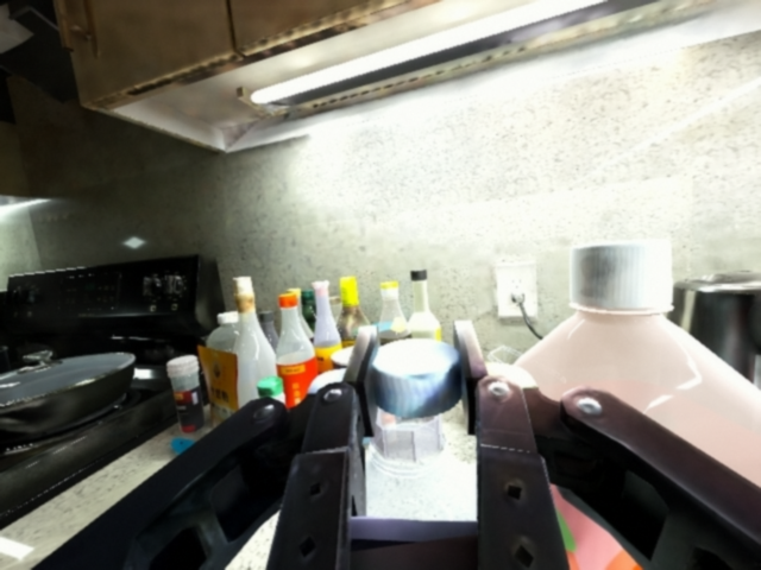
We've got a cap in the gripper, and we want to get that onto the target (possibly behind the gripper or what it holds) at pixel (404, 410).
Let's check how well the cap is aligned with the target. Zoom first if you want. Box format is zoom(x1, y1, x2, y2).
zoom(340, 320, 530, 510)
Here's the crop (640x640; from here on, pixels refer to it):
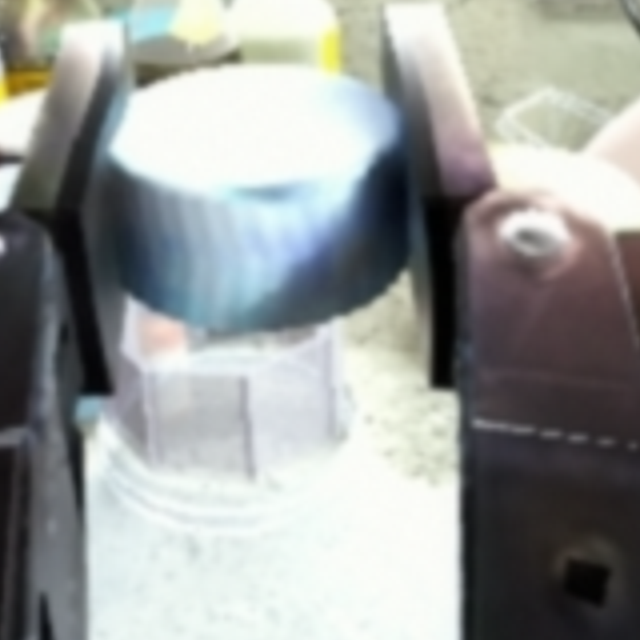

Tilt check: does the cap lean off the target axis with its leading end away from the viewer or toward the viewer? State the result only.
Away

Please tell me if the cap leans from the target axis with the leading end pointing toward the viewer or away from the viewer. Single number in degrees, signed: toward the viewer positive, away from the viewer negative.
-5

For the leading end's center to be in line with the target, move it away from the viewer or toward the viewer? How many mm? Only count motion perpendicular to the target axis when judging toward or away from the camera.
Toward, 0.3 mm

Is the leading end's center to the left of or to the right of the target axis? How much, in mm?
Right, 4.8 mm

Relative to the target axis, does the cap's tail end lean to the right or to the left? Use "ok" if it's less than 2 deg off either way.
ok

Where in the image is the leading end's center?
(256, 241)

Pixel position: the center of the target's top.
(217, 305)

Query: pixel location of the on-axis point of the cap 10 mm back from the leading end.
(249, 155)

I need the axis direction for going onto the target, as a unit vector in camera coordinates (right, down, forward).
[0.09, 0.99, 0.11]

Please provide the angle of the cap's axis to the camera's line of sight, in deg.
59 deg

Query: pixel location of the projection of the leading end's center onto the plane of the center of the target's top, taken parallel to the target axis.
(261, 302)

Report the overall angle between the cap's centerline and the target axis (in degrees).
5 deg
